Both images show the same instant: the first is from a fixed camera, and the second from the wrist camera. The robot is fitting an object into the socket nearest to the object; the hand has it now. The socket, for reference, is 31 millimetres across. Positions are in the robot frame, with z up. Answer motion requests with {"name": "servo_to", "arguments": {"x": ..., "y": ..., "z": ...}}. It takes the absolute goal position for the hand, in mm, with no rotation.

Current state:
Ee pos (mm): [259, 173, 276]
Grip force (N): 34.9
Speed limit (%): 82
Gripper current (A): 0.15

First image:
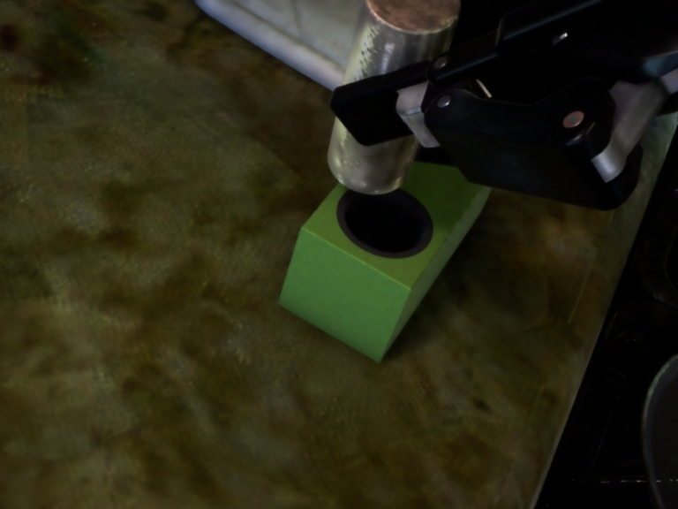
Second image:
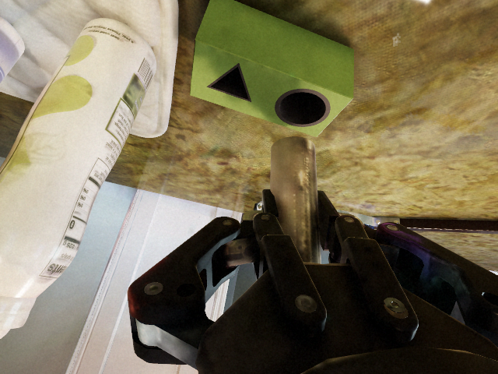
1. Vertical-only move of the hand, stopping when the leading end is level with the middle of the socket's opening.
{"name": "servo_to", "arguments": {"x": 259, "y": 173, "z": 253}}
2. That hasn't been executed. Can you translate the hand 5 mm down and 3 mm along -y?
{"name": "servo_to", "arguments": {"x": 259, "y": 170, "z": 271}}
